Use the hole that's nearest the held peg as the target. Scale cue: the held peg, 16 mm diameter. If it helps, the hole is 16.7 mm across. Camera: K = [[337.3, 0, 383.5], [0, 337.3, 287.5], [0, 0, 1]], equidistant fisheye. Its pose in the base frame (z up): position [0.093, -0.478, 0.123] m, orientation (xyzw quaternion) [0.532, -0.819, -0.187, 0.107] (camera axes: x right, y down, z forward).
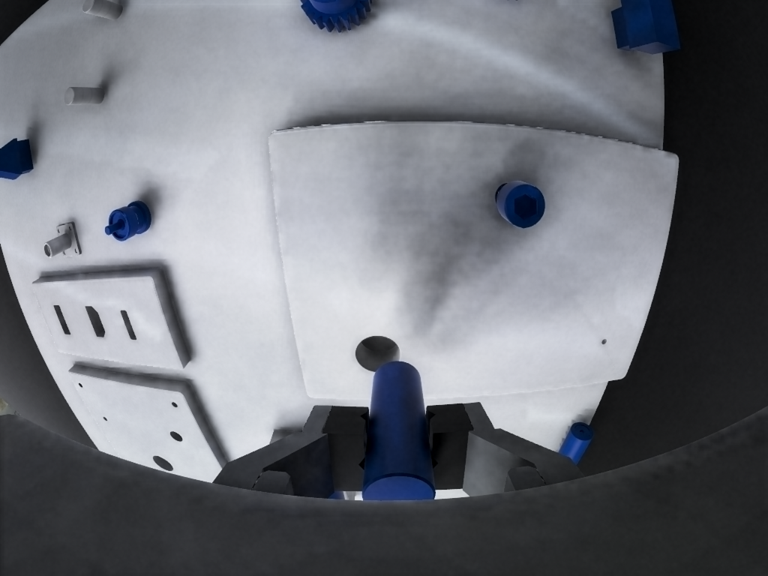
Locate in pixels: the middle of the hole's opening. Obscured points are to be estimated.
(378, 354)

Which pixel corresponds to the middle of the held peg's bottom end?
(396, 380)

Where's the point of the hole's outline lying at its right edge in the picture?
(400, 355)

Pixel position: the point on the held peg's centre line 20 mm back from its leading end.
(397, 417)

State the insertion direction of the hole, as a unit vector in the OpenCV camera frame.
[0.02, -0.42, 0.91]

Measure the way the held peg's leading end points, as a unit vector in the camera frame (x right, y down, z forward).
[0.02, -0.29, 0.96]

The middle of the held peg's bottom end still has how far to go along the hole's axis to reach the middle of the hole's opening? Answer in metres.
0.016 m

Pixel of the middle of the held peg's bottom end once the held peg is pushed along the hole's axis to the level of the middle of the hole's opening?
(396, 353)

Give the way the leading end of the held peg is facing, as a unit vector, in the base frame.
[-0.13, 0.06, -0.99]

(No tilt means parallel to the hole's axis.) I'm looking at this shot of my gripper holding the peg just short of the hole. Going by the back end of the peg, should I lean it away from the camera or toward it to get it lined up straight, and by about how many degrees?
Away from the camera, 8.1°

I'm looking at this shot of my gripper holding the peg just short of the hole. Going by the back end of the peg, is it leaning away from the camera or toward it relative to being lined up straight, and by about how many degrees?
Toward the camera, 8.1°

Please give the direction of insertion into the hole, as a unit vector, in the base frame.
[0.00, 0.00, -1.00]

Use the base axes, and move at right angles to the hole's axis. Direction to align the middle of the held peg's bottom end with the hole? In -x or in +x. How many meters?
0.002 m +x

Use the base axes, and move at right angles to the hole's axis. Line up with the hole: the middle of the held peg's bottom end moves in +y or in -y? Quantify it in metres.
0.007 m +y

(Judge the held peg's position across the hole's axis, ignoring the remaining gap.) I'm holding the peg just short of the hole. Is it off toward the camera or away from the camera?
It's off toward the camera.

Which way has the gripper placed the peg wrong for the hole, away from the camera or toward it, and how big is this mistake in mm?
Toward the camera, 1 mm.
